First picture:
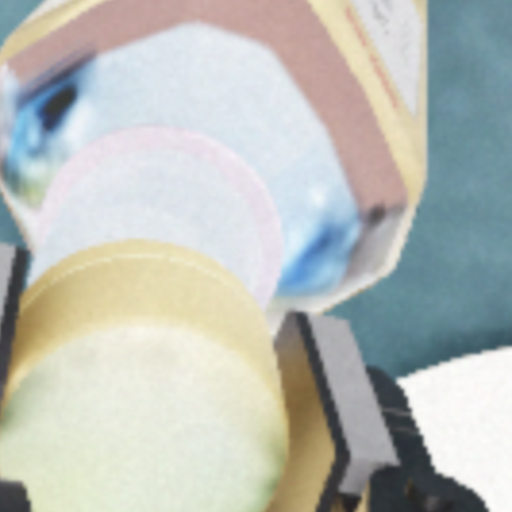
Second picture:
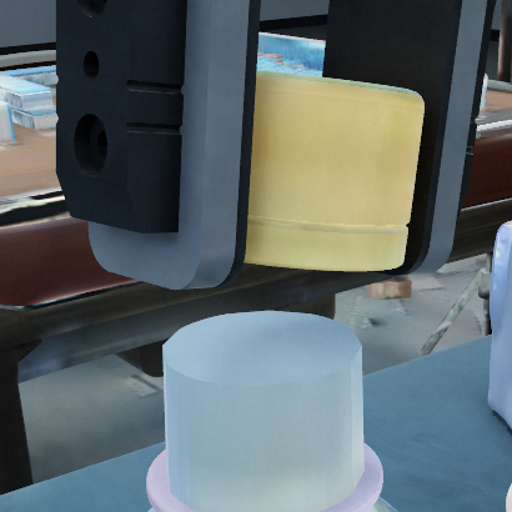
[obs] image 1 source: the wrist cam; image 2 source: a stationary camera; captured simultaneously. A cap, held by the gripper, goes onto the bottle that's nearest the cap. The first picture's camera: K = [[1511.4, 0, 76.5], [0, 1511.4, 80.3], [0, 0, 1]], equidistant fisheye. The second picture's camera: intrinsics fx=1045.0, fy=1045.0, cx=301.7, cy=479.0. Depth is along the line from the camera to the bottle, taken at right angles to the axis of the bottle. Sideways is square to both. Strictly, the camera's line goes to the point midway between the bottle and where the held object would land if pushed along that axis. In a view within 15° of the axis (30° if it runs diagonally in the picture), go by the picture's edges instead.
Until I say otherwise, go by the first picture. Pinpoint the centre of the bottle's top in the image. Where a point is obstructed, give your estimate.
[131, 305]
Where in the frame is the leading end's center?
[136, 363]
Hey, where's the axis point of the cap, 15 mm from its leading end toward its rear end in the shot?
[139, 425]
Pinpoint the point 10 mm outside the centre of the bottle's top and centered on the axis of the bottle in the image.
[114, 339]
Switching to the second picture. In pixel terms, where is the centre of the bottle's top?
[261, 345]
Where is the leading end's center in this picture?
[281, 250]
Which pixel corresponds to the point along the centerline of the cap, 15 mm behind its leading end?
[292, 129]
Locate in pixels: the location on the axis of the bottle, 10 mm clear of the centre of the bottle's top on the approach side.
[258, 273]
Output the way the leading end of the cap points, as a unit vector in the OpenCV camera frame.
[-0.10, 0.94, 0.33]
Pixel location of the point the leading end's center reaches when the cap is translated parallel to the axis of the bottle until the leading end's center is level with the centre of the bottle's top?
[284, 339]
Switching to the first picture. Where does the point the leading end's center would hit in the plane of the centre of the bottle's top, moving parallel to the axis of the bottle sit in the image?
[156, 319]
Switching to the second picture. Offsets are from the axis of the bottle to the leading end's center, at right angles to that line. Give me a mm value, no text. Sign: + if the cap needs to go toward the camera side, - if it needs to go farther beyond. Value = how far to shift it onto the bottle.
1.7
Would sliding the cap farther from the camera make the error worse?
Yes
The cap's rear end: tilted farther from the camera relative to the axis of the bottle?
yes
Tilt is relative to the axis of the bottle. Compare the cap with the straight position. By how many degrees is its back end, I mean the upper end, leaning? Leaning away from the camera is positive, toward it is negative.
+10°
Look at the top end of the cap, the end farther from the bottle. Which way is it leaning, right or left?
Right
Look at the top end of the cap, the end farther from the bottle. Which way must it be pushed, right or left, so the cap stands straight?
Left
